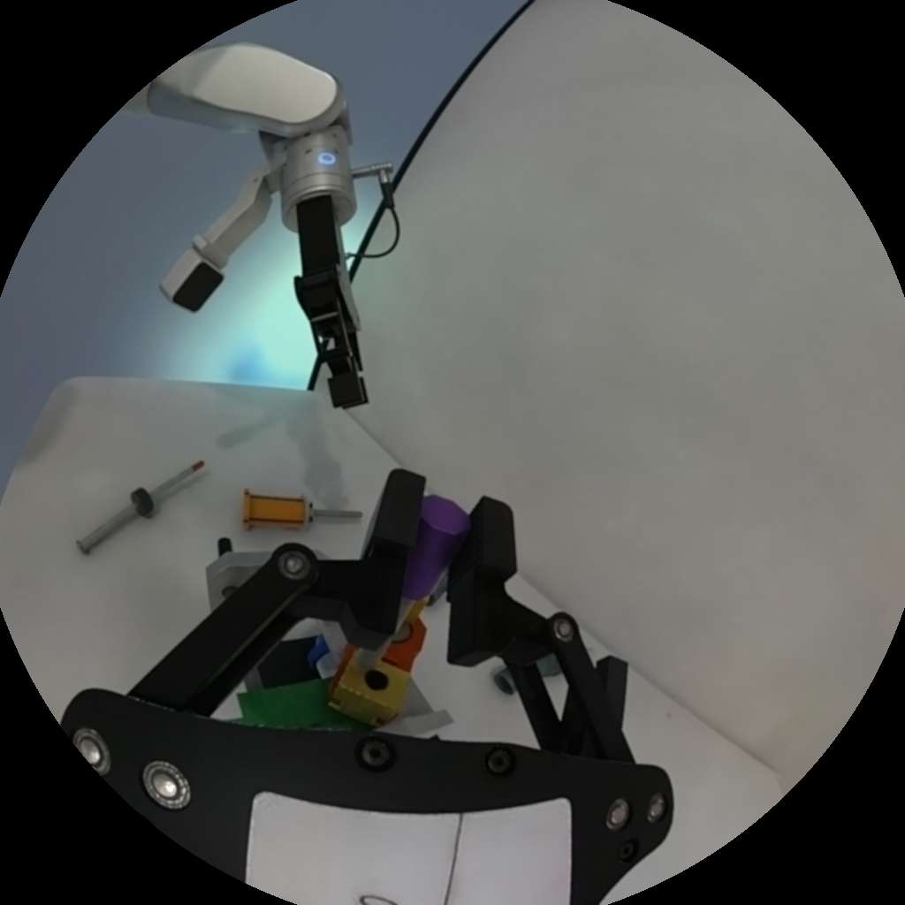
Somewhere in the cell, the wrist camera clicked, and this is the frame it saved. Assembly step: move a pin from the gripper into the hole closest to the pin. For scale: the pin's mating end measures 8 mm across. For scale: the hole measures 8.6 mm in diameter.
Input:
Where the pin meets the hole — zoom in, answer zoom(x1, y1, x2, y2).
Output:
zoom(310, 610, 410, 710)
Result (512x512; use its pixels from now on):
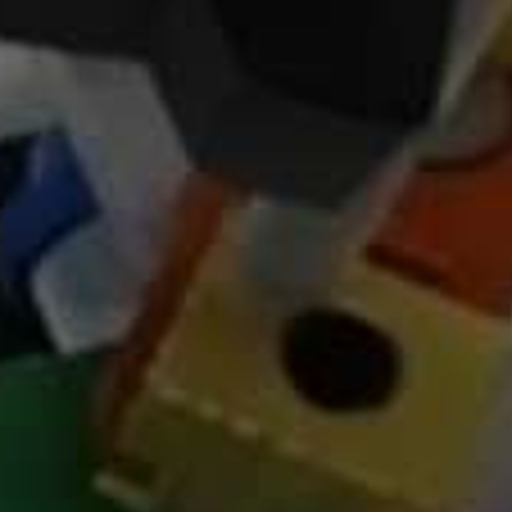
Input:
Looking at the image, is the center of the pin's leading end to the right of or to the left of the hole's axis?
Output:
left
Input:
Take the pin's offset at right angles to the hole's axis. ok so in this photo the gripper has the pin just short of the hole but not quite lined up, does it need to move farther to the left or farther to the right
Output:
farther to the right
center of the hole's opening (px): [340, 359]
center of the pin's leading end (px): [275, 283]
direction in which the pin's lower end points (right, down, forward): [-0.40, 0.84, 0.36]
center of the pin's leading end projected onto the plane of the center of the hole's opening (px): [261, 309]
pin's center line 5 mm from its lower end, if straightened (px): [292, 254]
